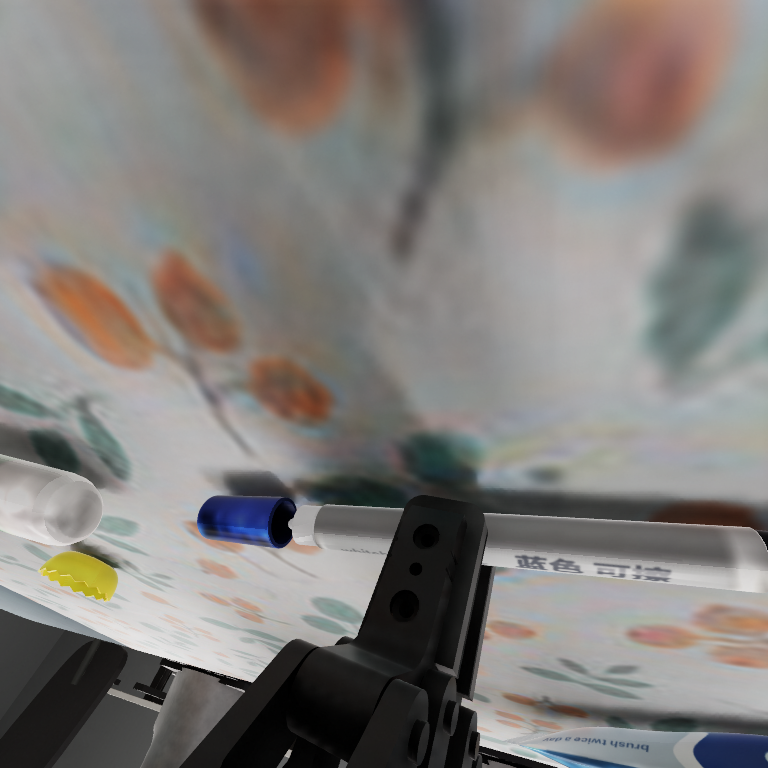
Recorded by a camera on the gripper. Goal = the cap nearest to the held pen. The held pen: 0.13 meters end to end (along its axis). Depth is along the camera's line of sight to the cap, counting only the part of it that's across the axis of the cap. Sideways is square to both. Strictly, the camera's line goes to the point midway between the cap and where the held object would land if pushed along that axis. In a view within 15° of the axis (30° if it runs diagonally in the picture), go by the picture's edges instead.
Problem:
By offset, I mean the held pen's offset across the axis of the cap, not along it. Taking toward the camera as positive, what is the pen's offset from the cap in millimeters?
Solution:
-1.7 mm
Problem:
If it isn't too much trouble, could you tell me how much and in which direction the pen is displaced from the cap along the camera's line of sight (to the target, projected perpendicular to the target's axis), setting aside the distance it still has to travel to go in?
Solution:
1.7 mm away from the camera
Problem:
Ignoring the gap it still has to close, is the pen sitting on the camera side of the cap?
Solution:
No
